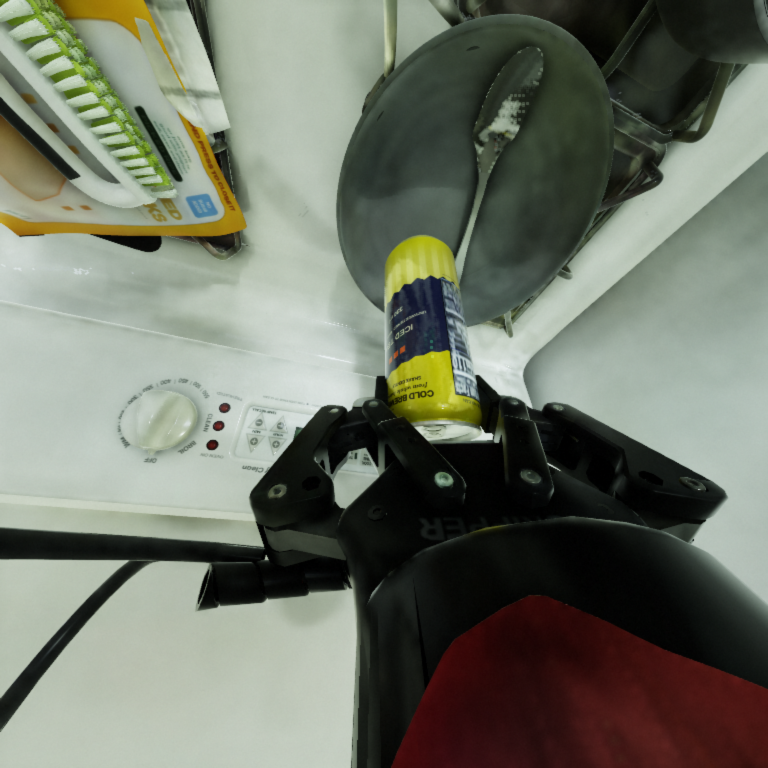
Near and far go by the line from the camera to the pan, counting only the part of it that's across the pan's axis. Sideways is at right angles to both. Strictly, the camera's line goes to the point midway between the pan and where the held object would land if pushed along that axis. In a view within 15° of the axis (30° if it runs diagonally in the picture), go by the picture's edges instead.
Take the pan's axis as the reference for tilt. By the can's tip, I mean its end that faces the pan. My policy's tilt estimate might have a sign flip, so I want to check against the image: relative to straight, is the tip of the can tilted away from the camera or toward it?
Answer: The tip is tilted toward the camera.
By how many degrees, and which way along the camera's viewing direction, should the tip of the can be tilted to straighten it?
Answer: 11.3° away from the camera
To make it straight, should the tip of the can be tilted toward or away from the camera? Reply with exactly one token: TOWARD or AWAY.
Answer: AWAY
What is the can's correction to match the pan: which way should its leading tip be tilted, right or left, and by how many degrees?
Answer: Left, 2.4 degrees
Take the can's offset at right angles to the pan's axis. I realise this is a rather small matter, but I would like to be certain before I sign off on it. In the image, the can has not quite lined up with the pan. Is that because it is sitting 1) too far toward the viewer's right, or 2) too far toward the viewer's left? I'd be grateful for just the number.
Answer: 2
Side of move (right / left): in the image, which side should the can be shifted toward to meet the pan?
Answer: Right
